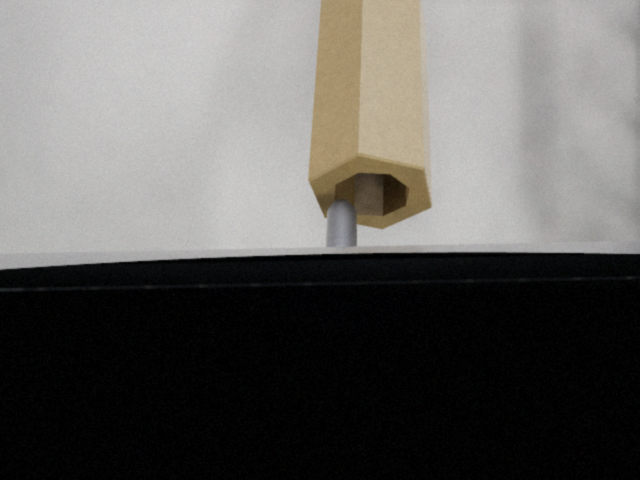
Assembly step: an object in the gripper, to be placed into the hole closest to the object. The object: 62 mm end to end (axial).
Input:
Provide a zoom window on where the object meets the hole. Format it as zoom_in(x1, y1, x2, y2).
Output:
zoom_in(230, 120, 430, 320)
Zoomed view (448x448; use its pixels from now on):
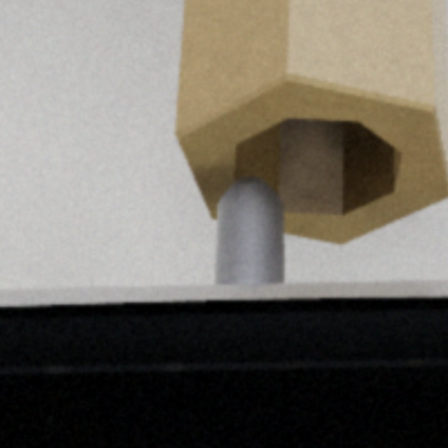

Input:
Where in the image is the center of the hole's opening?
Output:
x=316, y=168

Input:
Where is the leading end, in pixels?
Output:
x=251, y=191

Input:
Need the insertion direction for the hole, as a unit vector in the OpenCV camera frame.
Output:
[0.05, -0.85, 0.52]

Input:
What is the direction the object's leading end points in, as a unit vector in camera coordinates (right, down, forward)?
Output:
[0.04, -0.63, 0.78]

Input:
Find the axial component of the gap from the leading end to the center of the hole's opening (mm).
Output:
2.7

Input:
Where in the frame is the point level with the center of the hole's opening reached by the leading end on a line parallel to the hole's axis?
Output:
x=252, y=166

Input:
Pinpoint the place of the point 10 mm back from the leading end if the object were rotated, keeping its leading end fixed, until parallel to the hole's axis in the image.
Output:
x=247, y=284

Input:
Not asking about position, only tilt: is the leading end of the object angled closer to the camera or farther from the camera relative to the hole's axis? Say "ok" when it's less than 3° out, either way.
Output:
farther

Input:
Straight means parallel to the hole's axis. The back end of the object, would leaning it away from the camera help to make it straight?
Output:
Yes

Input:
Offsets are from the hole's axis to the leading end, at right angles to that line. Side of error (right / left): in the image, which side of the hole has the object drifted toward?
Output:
Left

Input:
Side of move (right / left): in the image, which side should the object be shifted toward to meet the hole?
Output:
Right
